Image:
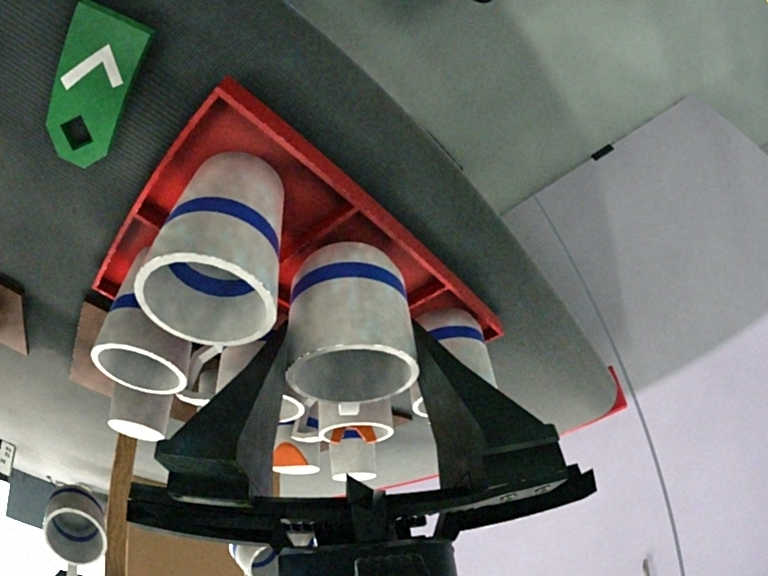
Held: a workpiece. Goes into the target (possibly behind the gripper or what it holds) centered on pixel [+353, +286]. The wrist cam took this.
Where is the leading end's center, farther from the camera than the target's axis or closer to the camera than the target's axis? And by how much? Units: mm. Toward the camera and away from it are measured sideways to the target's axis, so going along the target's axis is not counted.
14.2 mm closer
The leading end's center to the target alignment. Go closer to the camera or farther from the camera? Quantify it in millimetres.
14.2 mm farther
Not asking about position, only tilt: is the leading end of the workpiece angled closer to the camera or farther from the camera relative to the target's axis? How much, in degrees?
0.8 deg farther
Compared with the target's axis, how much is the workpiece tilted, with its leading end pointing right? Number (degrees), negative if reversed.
-0.5
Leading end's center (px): (347, 276)
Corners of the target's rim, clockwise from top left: (257, 287), (359, 209), (447, 286), (350, 338)
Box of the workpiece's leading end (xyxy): [299, 240, 394, 305]
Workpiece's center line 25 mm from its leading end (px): (349, 315)
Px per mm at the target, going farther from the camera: 1.2
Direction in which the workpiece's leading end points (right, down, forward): [-0.10, -0.76, 0.64]
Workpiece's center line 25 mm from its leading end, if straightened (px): (348, 316)
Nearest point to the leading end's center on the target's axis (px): (354, 293)
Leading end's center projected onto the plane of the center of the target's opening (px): (347, 269)
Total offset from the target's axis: 14.6 mm
